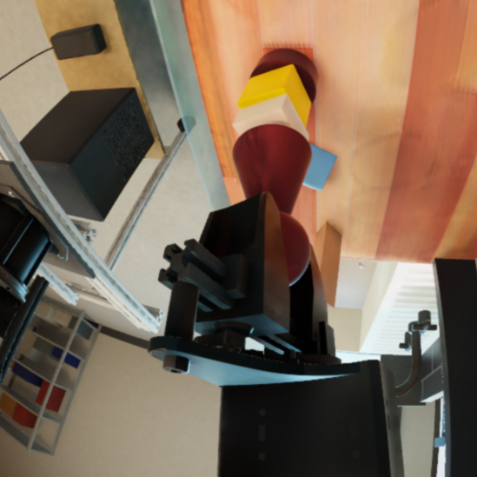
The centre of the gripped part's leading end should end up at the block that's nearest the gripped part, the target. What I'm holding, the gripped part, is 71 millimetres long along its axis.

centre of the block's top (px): x=269, y=139
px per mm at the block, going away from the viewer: 1.5
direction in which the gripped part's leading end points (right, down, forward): [-0.02, -0.70, 0.71]
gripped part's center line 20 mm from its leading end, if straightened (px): x=263, y=183
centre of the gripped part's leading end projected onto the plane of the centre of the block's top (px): x=274, y=148

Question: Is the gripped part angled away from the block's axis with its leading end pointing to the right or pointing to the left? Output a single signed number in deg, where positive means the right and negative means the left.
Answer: -11

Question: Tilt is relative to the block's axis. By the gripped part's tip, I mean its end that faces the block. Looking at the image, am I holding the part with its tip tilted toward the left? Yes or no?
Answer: Yes

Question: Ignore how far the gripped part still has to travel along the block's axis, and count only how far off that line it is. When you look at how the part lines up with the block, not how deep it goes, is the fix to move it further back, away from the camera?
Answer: No

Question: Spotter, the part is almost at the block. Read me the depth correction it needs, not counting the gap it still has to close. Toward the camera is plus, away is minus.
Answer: +5.0 mm
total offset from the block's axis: 6.3 mm
